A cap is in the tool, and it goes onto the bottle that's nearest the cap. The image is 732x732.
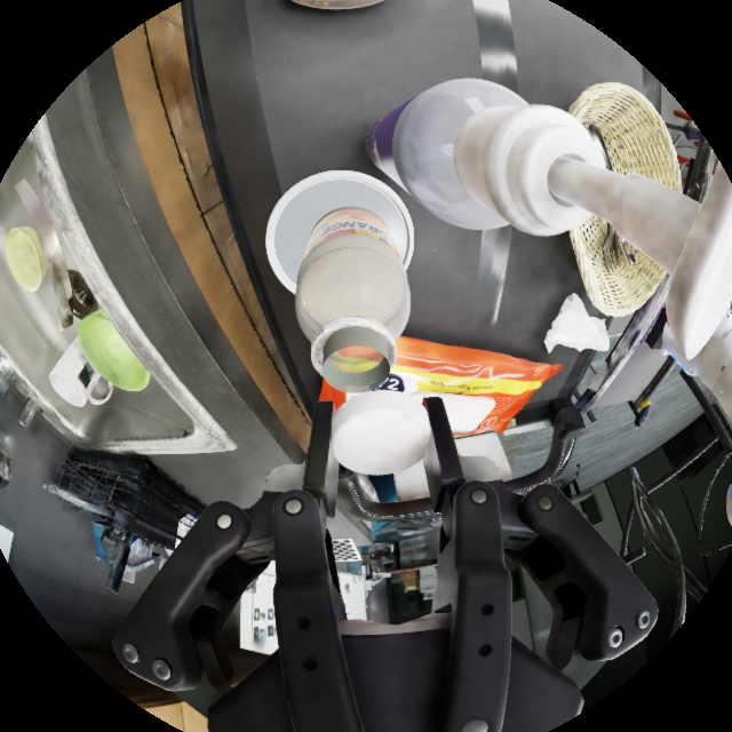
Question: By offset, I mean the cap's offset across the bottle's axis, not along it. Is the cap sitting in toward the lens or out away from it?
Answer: out
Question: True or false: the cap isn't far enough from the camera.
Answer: False
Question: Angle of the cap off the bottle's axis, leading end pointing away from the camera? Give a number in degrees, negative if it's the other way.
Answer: 10
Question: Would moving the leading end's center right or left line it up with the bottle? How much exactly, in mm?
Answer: 8.0 mm left
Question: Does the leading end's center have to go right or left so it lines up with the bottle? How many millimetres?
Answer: 8.0 mm left
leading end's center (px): (380, 427)
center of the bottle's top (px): (353, 358)
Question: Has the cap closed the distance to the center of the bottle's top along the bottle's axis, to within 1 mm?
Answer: no
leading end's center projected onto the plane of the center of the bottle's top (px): (373, 369)
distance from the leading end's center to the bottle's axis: 10.4 mm
